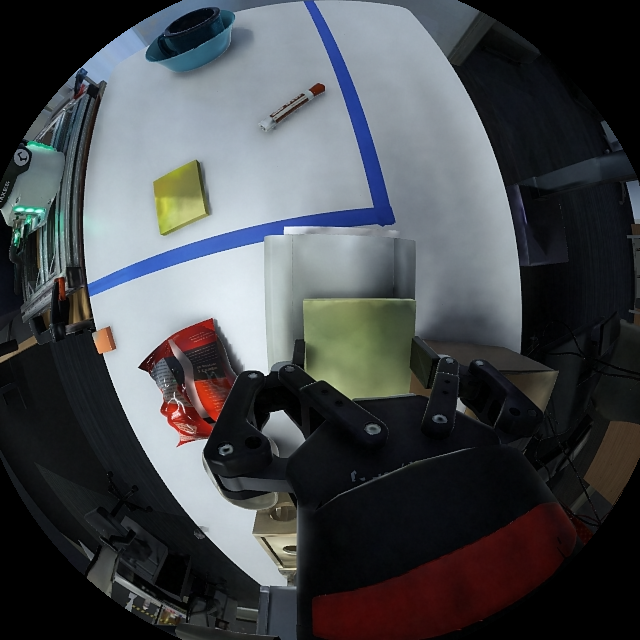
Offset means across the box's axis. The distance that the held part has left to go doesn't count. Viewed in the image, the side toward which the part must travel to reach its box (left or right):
Left
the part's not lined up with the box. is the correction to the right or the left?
to the left
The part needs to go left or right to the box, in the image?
Left
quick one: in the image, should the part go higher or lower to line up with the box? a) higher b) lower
a
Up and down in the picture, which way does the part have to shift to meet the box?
Up
